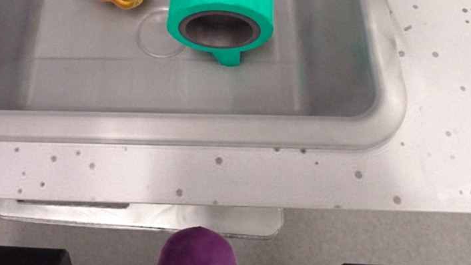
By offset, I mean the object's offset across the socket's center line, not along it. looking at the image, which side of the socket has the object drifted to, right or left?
left
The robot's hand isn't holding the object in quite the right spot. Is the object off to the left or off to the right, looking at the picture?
It's off to the left.
